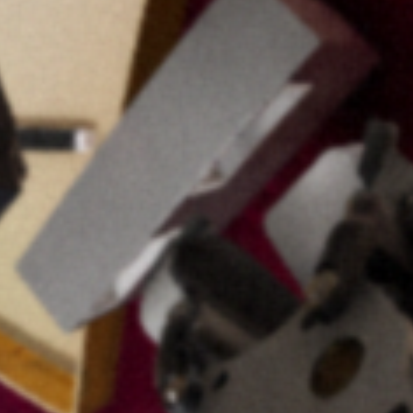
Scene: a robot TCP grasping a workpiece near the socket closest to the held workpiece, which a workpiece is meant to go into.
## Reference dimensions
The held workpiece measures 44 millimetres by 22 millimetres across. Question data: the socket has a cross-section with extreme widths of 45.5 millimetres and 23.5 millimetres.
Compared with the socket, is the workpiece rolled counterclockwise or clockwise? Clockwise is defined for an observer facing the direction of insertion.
Counterclockwise
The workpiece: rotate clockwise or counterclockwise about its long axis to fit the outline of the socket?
Clockwise
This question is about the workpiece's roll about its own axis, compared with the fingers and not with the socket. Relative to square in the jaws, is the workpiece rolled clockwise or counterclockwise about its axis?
Counterclockwise
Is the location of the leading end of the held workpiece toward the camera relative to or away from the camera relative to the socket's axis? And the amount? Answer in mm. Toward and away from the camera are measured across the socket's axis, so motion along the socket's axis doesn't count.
Can't tell exactly from this view: somewhere between 11.0 mm toward and 11.0 mm away. A closer look or another angle would help.
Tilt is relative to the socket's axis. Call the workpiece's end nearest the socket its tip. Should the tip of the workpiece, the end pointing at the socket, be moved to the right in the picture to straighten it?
No
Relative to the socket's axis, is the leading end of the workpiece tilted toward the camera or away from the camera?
Away
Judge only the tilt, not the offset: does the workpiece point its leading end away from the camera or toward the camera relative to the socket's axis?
Away
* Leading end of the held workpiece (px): [315, 179]
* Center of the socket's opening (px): [251, 139]
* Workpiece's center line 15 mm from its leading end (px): [339, 215]
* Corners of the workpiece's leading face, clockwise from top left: [331, 144], [371, 138], [302, 207], [261, 218]
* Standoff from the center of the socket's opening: 26.3 mm
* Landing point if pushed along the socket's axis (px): [262, 124]
